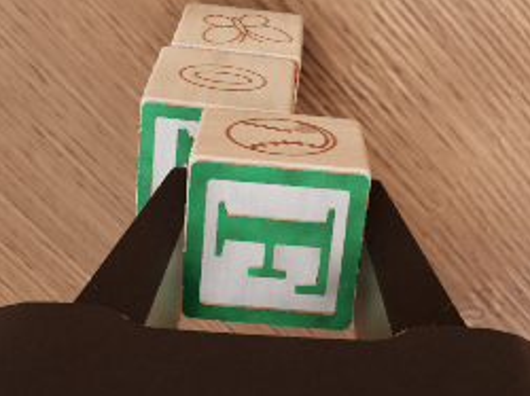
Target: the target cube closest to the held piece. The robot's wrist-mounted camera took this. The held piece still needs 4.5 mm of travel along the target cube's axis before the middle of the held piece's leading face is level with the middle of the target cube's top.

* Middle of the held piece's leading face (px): [275, 183]
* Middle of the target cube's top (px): [209, 175]
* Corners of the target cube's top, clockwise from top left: [141, 101], [290, 119], [274, 243], [135, 226]
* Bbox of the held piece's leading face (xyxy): [196, 105, 358, 256]
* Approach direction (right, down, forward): [0.05, -0.41, 0.91]
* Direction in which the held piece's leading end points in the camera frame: [0.02, -0.27, 0.96]
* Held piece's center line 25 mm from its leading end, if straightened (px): [268, 257]
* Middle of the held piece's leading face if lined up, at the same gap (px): [207, 186]
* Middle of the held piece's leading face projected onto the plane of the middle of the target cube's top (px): [276, 172]
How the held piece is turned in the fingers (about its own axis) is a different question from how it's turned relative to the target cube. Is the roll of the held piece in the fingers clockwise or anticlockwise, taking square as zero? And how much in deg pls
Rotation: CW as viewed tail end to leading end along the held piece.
Clockwise, 1°
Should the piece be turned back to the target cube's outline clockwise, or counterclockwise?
clockwise
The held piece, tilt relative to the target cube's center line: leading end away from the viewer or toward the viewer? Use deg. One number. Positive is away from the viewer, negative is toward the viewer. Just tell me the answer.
9
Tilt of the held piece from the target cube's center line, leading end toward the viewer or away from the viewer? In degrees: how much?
Away, 9°
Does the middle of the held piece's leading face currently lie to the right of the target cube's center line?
Yes
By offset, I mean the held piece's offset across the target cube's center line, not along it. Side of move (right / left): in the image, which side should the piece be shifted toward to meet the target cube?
Left
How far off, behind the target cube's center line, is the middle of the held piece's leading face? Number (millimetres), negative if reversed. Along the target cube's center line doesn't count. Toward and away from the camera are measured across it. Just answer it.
-3
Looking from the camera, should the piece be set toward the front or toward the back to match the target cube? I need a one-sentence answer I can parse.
It should be set toward the back.
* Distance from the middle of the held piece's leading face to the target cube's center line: 13 mm
